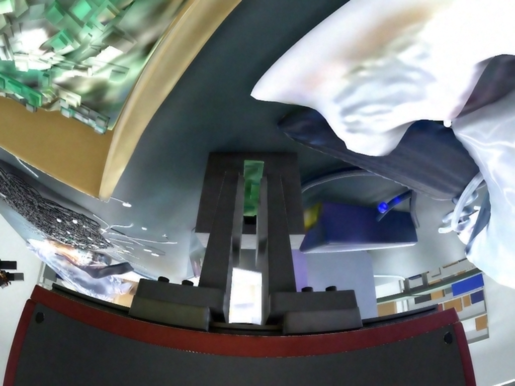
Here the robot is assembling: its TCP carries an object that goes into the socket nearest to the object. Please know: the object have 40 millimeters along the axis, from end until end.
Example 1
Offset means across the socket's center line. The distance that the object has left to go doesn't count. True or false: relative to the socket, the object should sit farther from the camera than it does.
True
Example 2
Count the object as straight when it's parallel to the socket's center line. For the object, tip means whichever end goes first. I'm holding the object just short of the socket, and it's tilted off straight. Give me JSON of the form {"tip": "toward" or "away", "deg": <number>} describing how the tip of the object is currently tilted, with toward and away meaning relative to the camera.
{"tip": "toward", "deg": 8}
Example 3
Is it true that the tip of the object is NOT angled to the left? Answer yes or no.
no
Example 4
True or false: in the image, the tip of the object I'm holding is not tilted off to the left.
False
